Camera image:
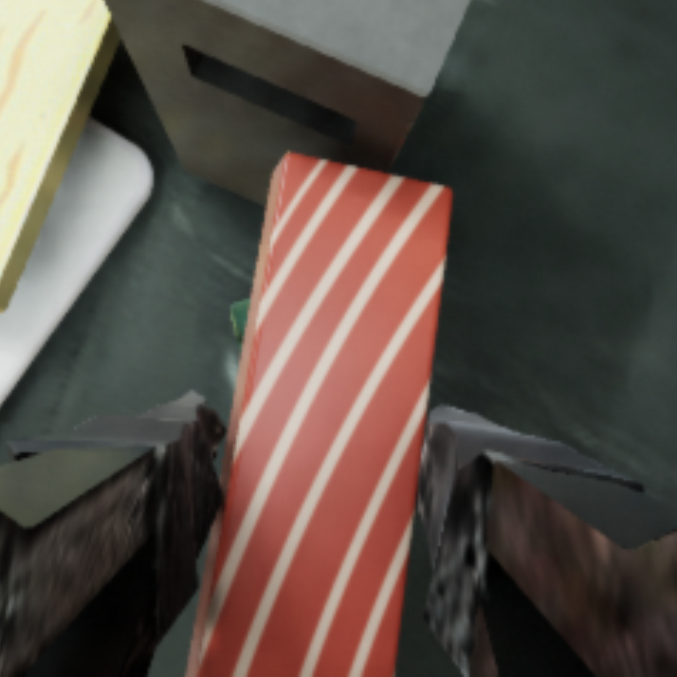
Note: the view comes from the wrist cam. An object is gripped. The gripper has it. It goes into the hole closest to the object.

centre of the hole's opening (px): [270, 97]
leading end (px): [362, 177]
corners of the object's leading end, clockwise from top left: [285, 148], [455, 186], [428, 202], [272, 168]
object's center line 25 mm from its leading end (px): [336, 348]
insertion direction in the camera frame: [0.40, -0.89, 0.20]
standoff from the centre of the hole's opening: 3.5 mm
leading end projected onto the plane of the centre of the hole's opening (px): [371, 156]
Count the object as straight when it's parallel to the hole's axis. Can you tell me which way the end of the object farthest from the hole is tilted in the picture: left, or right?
Right
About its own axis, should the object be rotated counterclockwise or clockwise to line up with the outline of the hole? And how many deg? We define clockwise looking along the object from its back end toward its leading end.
10° counterclockwise
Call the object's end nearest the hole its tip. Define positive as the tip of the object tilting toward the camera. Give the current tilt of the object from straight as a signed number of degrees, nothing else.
-3
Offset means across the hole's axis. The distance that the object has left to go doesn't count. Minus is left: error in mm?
16.7 mm
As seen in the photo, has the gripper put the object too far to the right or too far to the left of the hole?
It has put it too far to the right.
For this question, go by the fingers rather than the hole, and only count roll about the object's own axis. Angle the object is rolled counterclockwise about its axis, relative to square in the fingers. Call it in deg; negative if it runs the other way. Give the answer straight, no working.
-12
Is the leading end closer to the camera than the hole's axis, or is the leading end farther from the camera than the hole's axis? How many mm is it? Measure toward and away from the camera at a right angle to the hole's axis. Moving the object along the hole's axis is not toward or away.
4.7 mm farther
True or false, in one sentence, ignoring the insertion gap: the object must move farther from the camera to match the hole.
False, it must not move farther from the camera.
